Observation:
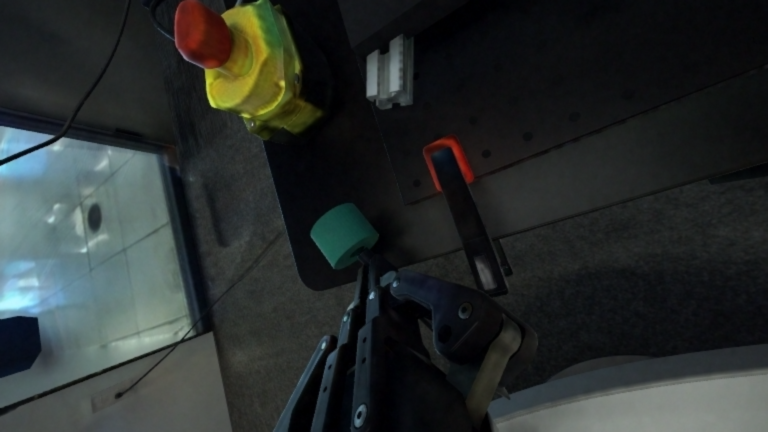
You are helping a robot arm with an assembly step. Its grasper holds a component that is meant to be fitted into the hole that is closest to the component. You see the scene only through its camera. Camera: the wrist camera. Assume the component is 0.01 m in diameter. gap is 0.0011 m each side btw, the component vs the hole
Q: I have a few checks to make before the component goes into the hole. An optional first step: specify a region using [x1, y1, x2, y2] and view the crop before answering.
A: [300, 190, 400, 290]
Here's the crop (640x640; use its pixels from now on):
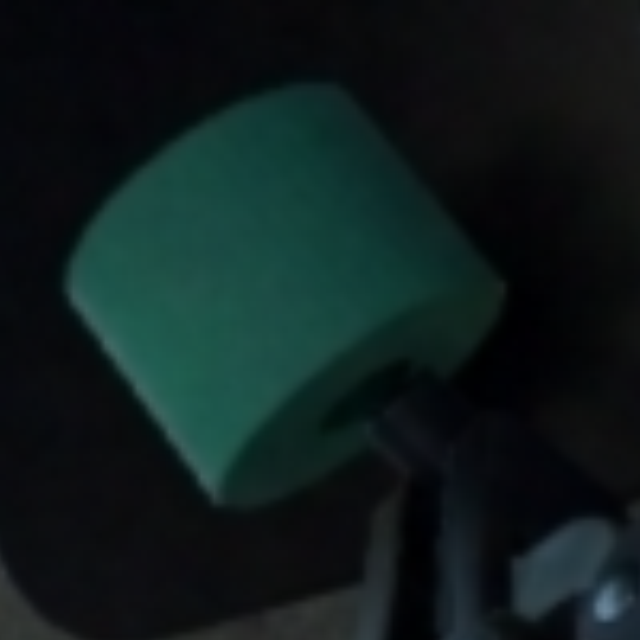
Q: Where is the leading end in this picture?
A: (394, 396)
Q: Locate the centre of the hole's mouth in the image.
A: (366, 395)
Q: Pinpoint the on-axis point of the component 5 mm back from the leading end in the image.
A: (427, 429)
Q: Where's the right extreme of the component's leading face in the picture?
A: (427, 362)
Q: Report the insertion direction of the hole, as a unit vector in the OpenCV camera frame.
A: [-0.62, -0.73, 0.30]
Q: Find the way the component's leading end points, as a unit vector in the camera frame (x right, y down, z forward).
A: [-0.71, -0.70, 0.00]
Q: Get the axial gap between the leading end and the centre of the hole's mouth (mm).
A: 1.9 mm
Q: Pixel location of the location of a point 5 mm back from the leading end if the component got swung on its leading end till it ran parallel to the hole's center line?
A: (422, 432)
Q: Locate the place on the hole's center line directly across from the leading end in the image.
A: (376, 409)
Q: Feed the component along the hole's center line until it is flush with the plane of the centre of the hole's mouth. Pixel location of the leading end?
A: (384, 383)
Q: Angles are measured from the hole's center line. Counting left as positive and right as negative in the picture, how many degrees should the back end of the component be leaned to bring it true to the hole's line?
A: 8°
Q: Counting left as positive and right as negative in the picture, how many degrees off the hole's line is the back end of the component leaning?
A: -8°
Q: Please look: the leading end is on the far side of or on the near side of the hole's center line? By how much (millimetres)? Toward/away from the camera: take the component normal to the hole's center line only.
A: Can't tell exactly from this view: somewhere between 6.0 mm to the near side and 6.0 mm to the far side. I'd look again from closer, or from another side.
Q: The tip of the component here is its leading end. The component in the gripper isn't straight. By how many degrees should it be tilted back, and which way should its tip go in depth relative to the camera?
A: 16°, tip away from the camera
